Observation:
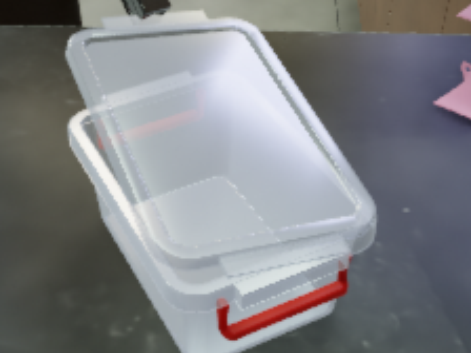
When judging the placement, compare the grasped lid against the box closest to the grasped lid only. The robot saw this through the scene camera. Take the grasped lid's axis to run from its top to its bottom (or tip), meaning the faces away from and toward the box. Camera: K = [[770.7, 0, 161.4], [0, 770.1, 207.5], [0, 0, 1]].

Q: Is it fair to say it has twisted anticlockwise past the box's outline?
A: No
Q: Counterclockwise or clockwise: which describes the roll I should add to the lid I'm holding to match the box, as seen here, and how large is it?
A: Counterclockwise, 4°.
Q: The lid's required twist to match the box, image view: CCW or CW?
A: CCW
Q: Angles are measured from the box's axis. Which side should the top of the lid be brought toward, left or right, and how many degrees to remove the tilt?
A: Left, 13°
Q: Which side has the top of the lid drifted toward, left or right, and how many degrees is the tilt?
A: Right, 13°
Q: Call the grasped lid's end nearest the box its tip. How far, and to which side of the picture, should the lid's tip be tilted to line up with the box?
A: 13° to the right
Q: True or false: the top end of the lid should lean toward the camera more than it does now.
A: False
